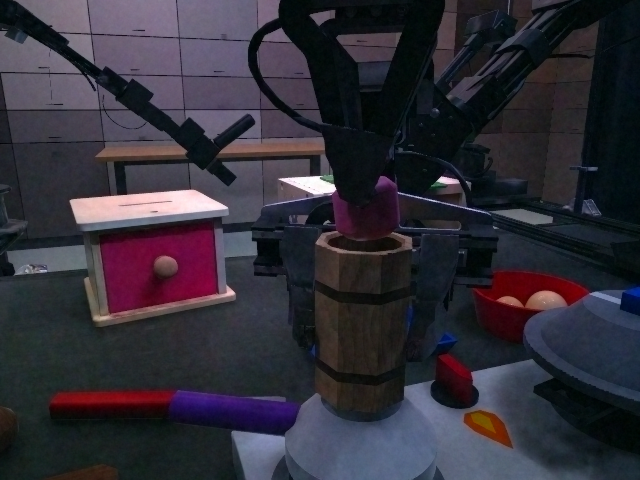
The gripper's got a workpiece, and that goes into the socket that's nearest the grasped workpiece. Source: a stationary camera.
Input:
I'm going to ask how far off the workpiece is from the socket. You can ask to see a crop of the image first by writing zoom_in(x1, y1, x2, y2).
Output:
zoom_in(310, 190, 450, 330)
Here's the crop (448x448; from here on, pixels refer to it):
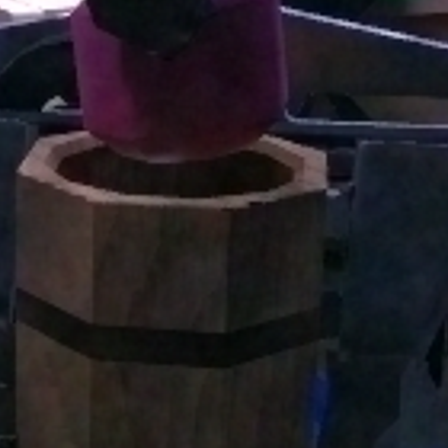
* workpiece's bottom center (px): (190, 145)
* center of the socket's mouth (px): (176, 162)
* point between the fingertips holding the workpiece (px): (173, 32)
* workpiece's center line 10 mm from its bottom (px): (182, 74)
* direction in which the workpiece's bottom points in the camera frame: [0.12, 0.97, 0.23]
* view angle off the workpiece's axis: 77 degrees
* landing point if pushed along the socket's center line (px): (189, 163)
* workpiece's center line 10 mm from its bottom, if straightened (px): (191, 74)
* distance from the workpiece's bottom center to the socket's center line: 2.0 mm
